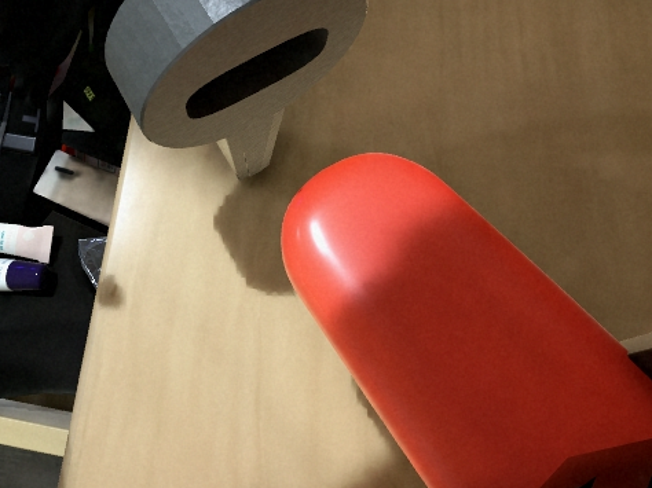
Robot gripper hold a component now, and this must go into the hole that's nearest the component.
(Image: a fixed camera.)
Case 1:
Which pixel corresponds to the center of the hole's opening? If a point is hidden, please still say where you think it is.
[258, 74]
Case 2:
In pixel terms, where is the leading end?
[318, 178]
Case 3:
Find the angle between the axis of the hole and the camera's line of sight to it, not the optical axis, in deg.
66°
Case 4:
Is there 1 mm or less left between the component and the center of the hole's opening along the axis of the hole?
No
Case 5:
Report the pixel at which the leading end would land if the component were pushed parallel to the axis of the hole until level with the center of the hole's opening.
[254, 79]
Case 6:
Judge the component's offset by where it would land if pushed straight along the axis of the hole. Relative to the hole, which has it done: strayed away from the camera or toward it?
away
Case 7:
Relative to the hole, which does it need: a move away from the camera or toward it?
toward
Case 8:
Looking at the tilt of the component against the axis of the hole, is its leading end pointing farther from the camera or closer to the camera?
Farther
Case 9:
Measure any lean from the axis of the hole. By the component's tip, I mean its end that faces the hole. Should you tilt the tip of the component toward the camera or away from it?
toward
